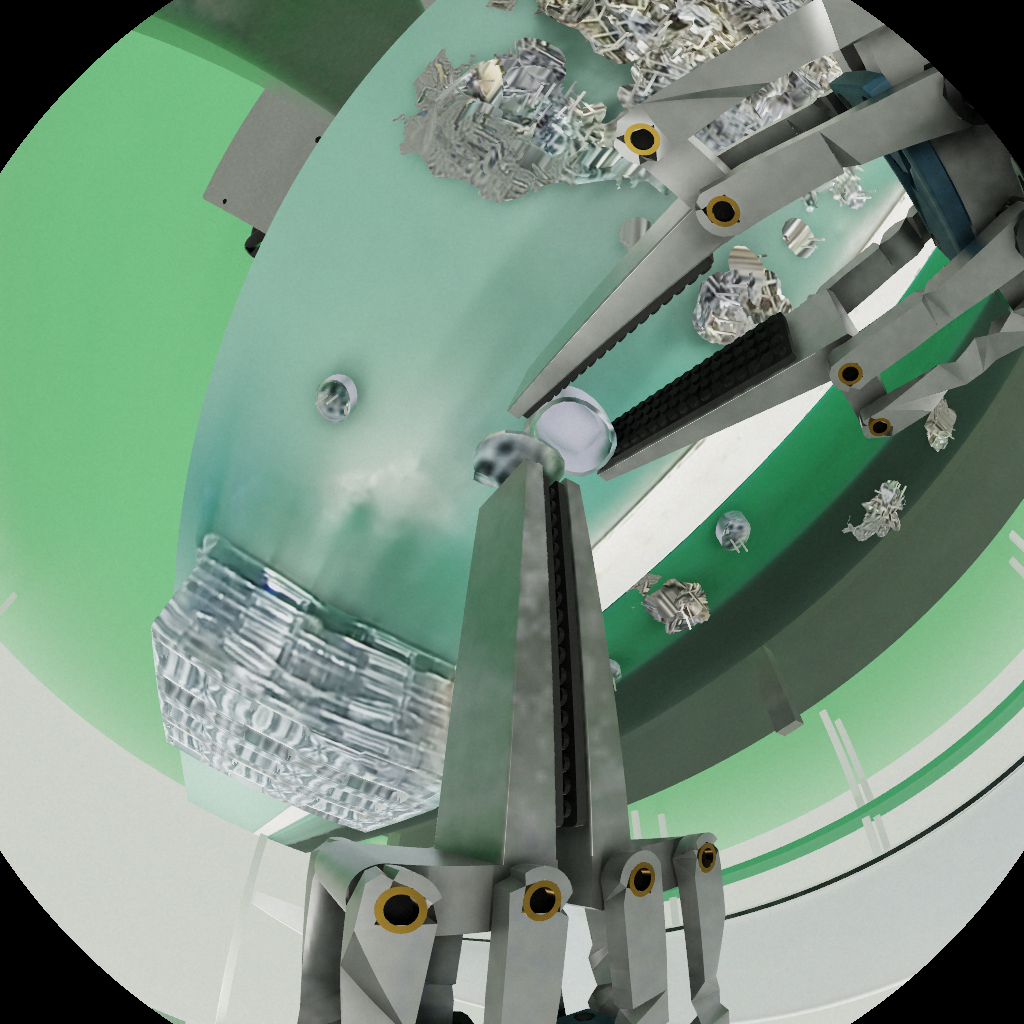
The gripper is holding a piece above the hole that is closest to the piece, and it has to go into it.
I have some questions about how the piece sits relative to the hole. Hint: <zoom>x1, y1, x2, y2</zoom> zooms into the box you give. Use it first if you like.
<zoom>370, 280, 690, 600</zoom>
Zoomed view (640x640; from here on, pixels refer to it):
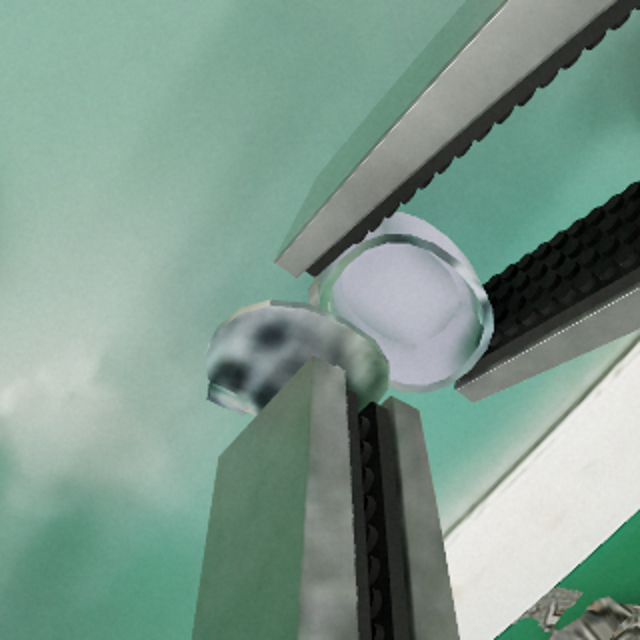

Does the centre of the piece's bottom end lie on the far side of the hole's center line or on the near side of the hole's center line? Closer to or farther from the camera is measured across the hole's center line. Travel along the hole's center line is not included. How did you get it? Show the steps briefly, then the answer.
Leading end at (298, 366), hole at (408, 316)
Gap along the axis ≈ 19.1 mm
Pushed straight in, it lands at (299, 311)
Its miss has a component of 18.7 px to the near side
Scale that way ≈ 6.21 px/mm
Offset = 18.7 / 6.21 = 3.0 mm
Final answer: near side

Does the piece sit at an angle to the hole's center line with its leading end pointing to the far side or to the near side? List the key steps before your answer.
If it were straight, the piece would be seen about 26° from end-on
It's seen about 44° from end-on
Its back end leans 44 - 26 = 18° to the far side, so its leading end points to the near side
Final answer: near side

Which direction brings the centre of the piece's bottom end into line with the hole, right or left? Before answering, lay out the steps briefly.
Leading end at (298, 366), hole at (408, 316)
Gap along the axis ≈ 19.1 mm
Pushed straight in, it lands at (299, 311)
Its miss has a component of 107.8 px left
Scale that way ≈ 6.73 px/mm
Offset = 107.8 / 6.73 = 16.0 mm
Final answer: right
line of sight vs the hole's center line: 23 deg
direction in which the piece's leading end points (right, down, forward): [0.02, -0.78, 0.63]
